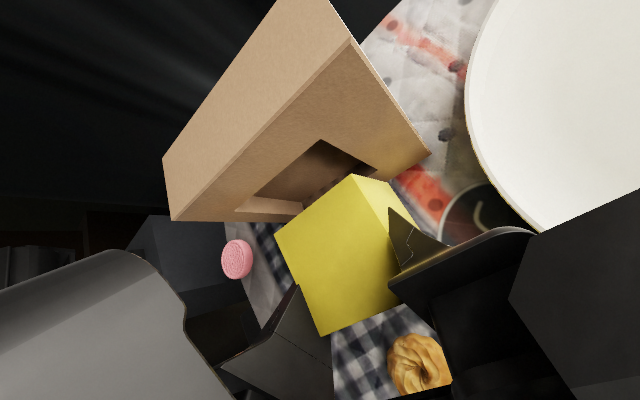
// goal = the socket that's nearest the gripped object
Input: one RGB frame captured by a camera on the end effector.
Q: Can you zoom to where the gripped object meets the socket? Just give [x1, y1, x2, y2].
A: [150, 50, 450, 350]
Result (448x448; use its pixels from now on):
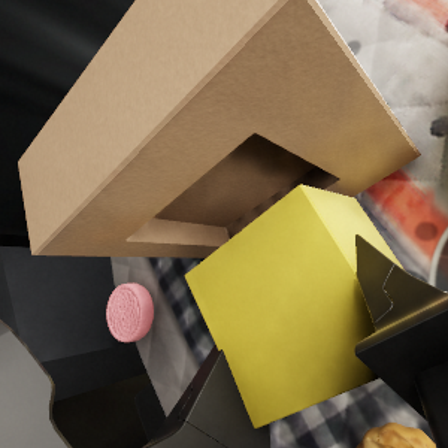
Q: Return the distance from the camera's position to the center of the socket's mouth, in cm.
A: 12.7 cm
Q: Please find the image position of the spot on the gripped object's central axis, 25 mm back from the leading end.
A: [307, 285]
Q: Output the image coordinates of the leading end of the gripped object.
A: [276, 233]
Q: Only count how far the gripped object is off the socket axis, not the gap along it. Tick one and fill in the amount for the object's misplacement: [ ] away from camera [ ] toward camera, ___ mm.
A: Away from camera, 21 mm
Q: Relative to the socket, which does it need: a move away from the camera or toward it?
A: toward
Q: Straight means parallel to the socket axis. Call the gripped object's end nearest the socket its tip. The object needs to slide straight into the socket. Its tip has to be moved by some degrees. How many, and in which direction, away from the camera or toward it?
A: 3 degrees, away from the camera.
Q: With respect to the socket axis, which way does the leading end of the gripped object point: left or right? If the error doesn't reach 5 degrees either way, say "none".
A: Left
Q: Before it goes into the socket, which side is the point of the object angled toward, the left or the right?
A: It's angled toward the left.
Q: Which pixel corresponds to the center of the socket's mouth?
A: [242, 207]
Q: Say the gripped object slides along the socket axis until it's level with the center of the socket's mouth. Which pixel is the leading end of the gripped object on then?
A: [269, 217]
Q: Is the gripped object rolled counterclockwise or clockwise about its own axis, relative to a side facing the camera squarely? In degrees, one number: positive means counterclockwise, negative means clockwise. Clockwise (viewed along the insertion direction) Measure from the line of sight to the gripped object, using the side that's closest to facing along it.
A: 25
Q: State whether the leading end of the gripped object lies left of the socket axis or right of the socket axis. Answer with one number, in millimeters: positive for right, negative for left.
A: 8
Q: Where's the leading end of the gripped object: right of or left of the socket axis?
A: Right
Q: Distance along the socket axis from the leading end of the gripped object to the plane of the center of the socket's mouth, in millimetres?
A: 8 mm
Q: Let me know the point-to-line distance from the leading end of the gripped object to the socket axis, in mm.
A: 23 mm
